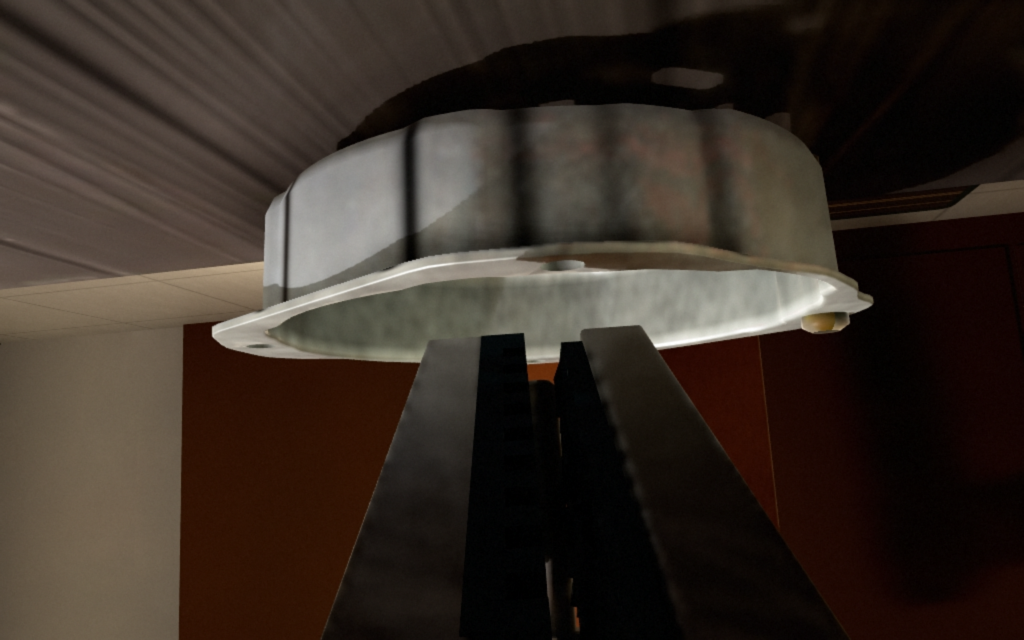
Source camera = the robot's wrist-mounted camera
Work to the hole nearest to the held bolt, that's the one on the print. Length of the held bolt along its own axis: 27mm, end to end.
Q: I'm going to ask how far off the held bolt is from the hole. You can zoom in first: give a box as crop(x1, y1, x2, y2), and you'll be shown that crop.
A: crop(260, 90, 810, 640)
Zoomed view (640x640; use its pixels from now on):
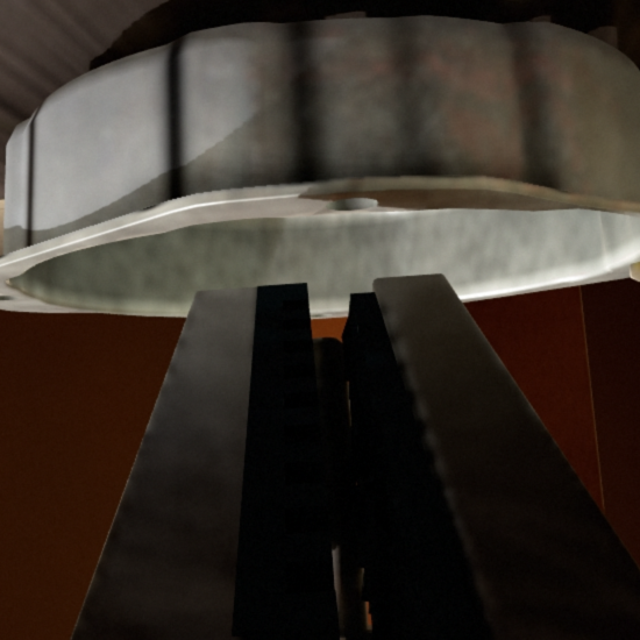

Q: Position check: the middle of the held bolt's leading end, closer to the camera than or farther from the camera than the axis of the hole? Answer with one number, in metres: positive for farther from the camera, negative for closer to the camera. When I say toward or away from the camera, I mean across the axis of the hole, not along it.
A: 0.003

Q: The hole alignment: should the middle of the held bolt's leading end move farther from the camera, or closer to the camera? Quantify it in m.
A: closer, 0.003 m

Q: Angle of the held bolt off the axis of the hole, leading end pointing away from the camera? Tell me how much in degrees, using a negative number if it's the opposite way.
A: 5

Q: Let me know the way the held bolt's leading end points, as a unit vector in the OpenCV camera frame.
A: [-0.07, -0.97, 0.25]

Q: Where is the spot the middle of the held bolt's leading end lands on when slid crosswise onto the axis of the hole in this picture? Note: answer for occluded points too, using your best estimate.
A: [360, 334]

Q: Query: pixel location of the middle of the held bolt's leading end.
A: [321, 340]

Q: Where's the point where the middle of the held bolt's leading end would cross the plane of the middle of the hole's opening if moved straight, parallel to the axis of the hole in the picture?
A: [314, 215]

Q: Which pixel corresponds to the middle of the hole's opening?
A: [352, 204]

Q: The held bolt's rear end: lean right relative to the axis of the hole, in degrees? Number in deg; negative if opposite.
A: 1

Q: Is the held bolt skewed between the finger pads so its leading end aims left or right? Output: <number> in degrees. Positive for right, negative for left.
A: 0

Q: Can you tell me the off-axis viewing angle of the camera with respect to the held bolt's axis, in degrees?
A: 80°

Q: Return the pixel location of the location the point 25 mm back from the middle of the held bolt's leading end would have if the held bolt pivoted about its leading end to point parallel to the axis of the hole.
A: [339, 629]
